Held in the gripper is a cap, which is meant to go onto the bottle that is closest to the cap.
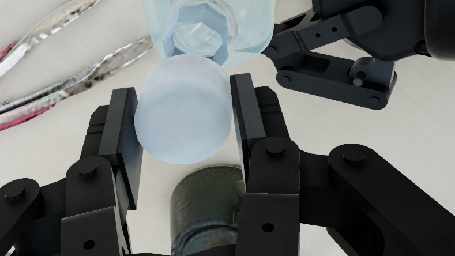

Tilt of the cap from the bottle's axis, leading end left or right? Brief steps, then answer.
Leading end at x=187, y=94
20 mm back along its center line: x=187, y=126
If it were straight, that would be at x=181, y=127
The difference has a component of 6.2 px right
At about 3.13 px/mm, that's 6.2 / 3.13 = 2.0 mm
Its tail end leans asin(2.0 / 20) = 6° that way, so its leading end points left
Answer: left
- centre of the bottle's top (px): x=195, y=49
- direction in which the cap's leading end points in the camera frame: [0.00, -0.54, 0.84]
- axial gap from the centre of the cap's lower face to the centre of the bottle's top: 34.5 mm
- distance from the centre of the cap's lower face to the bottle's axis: 0.3 mm
